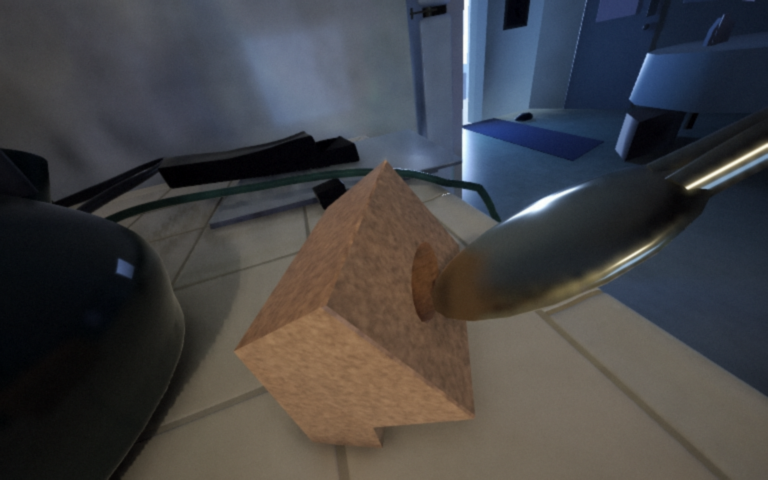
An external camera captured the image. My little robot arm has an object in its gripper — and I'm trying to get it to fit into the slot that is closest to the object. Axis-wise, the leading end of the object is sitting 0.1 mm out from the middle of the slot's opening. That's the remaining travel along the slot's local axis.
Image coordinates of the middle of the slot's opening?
[426, 276]
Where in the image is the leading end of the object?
[431, 298]
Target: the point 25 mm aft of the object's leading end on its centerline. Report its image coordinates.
[509, 259]
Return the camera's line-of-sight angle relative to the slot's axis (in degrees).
63.5
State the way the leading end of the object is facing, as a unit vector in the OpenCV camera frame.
[-0.66, 0.51, 0.55]
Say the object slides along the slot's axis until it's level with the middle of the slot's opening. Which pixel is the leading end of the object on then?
[430, 298]
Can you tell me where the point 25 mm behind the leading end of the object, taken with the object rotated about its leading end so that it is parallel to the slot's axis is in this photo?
[514, 265]
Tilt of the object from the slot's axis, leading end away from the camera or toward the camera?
Away
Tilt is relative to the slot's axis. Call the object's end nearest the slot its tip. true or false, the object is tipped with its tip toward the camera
false
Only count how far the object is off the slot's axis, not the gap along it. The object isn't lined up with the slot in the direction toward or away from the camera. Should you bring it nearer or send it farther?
Farther
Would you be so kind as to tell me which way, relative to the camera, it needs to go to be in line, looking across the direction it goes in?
Away from the camera
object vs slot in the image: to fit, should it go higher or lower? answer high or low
high
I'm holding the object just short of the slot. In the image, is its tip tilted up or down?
Down
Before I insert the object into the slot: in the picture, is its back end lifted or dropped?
Lifted
